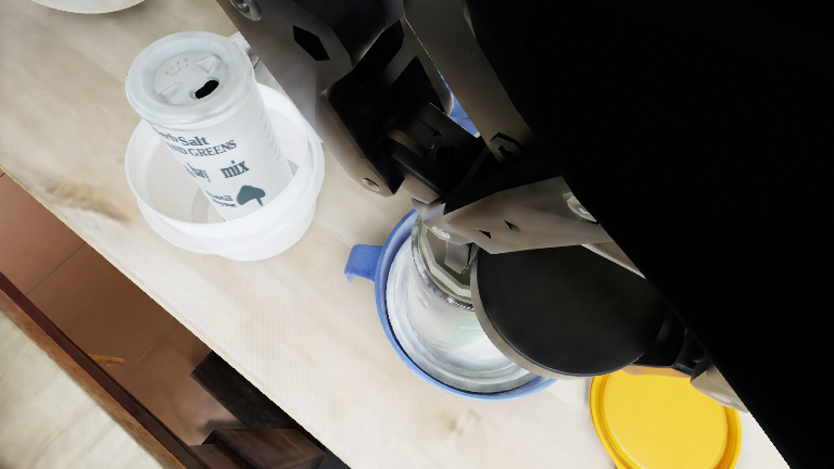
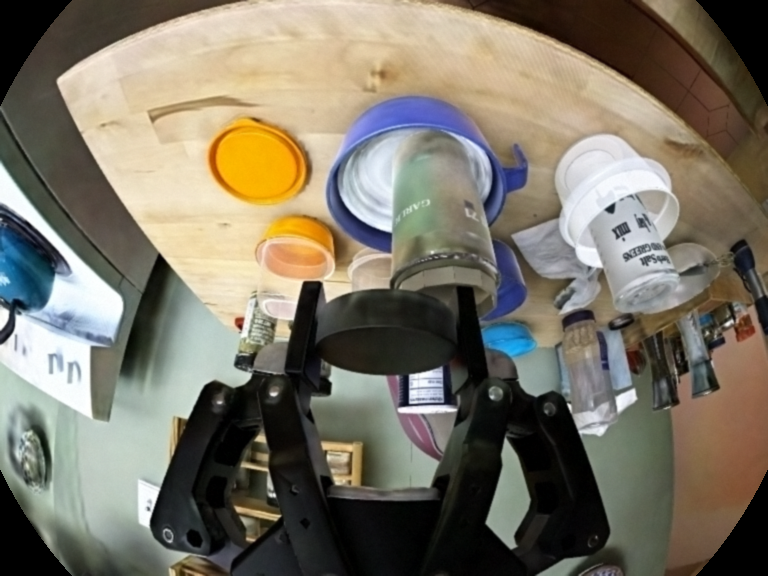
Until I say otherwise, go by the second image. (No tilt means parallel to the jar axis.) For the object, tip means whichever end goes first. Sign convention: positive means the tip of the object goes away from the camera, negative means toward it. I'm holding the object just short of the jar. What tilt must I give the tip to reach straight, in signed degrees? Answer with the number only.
-4
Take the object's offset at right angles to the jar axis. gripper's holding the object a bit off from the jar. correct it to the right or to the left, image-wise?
to the right
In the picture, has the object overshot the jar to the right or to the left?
It has overshot to the left.
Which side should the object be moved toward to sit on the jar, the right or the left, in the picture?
right
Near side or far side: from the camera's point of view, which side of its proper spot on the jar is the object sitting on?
Near side
